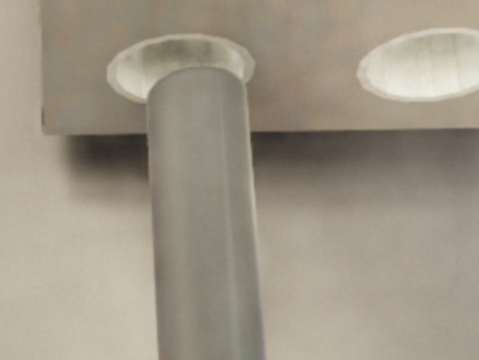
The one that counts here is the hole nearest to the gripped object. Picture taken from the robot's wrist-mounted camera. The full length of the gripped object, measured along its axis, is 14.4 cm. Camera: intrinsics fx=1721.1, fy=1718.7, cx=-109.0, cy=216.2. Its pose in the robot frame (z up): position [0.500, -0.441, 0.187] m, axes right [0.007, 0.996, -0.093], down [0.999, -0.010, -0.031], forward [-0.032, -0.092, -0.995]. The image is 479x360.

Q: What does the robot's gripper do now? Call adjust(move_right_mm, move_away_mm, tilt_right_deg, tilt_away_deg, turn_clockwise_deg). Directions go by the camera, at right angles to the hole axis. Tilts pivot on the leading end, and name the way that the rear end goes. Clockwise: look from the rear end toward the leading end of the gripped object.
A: adjust(-1.7, -1.6, -1, 1, 0)

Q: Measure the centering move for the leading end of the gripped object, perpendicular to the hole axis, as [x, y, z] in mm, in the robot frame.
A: [-0.6, -1.9, 1.4]

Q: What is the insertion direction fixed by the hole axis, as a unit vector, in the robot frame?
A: [-0.91, 0.00, -0.41]
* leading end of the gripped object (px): (196, 82)
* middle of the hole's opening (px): (180, 71)
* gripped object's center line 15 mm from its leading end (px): (203, 198)
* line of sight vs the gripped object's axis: 59°
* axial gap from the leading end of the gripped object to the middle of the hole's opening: 1 mm
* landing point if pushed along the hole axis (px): (196, 77)
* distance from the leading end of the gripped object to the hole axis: 2 mm
